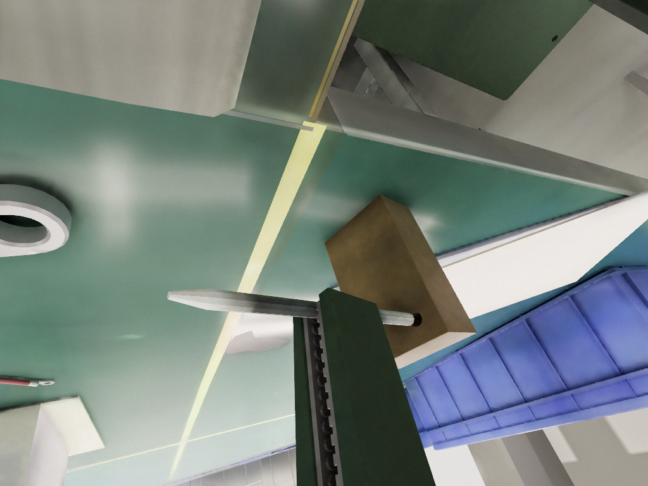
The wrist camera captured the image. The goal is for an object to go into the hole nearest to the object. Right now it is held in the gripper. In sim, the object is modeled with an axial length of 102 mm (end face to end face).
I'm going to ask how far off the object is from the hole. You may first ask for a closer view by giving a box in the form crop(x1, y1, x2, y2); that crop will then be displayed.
crop(380, 280, 480, 380)
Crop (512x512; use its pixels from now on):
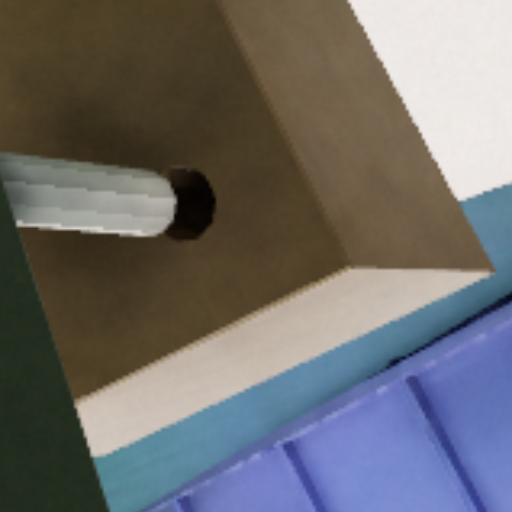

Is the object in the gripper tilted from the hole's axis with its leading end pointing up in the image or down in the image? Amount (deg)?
Down, 0.9 degrees

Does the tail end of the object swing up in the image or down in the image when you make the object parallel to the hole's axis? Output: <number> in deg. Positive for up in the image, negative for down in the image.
-0.9

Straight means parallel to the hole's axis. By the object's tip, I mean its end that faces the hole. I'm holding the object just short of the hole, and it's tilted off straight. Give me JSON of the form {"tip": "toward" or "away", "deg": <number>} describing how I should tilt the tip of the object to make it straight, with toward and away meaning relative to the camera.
{"tip": "away", "deg": 2.1}

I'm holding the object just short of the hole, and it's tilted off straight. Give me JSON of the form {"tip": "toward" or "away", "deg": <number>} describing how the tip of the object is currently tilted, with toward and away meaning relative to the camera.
{"tip": "toward", "deg": 2.1}

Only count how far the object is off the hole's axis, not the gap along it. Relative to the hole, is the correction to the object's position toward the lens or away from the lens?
Toward the lens

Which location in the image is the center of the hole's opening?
(181, 203)

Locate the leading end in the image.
(155, 203)

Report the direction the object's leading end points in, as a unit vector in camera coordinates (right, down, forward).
[0.74, 0.21, 0.64]

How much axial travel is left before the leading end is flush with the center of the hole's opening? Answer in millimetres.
0.7 mm

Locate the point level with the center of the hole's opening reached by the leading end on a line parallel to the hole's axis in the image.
(159, 204)

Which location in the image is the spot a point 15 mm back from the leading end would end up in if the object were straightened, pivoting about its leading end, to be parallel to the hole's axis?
(55, 196)
